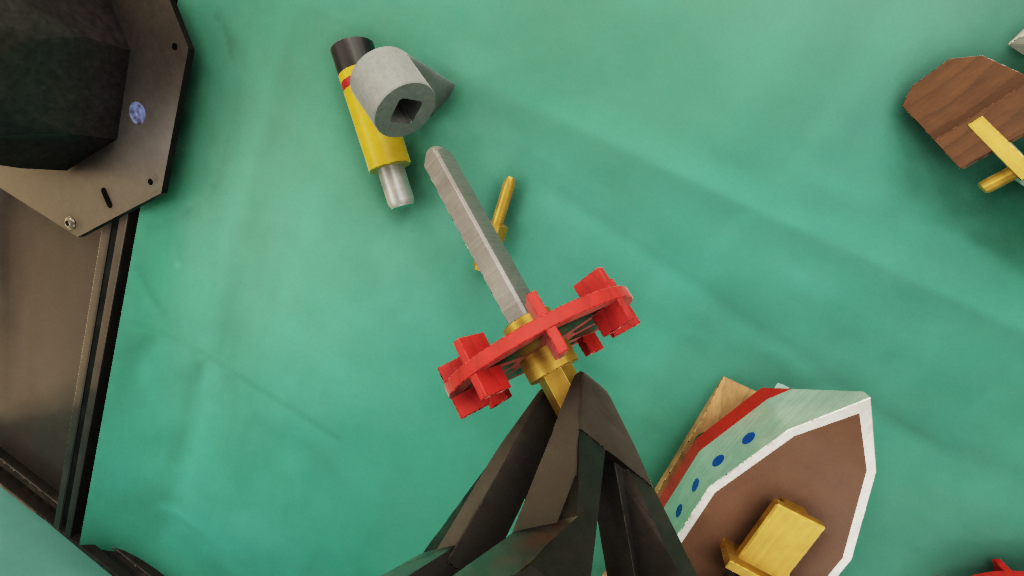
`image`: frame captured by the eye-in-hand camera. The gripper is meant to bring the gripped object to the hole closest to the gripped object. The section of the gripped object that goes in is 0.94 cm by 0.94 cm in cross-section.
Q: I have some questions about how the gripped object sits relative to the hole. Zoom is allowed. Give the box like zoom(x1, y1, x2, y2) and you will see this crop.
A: zoom(350, 100, 500, 250)
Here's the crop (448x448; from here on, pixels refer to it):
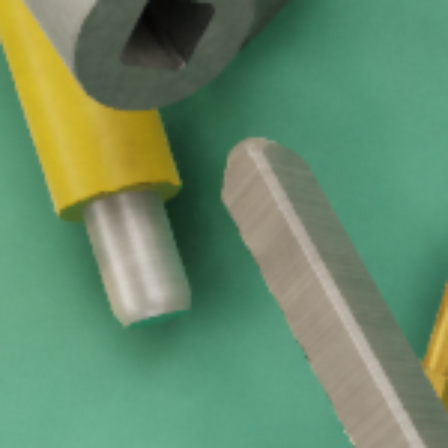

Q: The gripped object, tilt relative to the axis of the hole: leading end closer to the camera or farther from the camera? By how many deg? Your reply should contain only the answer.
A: 4° farther

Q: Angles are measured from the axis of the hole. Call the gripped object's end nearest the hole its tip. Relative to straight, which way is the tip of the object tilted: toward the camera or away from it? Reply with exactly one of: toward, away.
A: away

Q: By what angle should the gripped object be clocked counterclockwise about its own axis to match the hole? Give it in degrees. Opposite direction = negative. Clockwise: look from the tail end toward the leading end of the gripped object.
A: 3

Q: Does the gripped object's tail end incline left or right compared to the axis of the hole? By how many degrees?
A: 5° left

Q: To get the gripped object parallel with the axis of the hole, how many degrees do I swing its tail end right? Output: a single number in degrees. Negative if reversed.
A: 5

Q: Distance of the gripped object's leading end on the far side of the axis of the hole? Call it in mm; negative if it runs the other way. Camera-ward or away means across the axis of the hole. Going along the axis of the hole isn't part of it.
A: 1.8

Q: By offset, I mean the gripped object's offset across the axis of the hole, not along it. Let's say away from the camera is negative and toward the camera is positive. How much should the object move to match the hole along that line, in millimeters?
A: +1.8 mm

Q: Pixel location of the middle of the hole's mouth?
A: (167, 34)

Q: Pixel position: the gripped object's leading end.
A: (249, 154)

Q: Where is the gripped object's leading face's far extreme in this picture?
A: (260, 169)

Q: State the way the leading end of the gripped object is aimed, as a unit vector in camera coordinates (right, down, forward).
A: [-0.46, -0.84, 0.29]

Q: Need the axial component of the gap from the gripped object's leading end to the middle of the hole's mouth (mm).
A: 20.4

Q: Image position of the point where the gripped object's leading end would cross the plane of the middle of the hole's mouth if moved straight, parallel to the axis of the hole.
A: (171, 42)

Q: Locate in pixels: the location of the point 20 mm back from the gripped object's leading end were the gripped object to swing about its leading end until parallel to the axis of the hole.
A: (329, 269)

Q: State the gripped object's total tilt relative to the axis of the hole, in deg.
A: 7
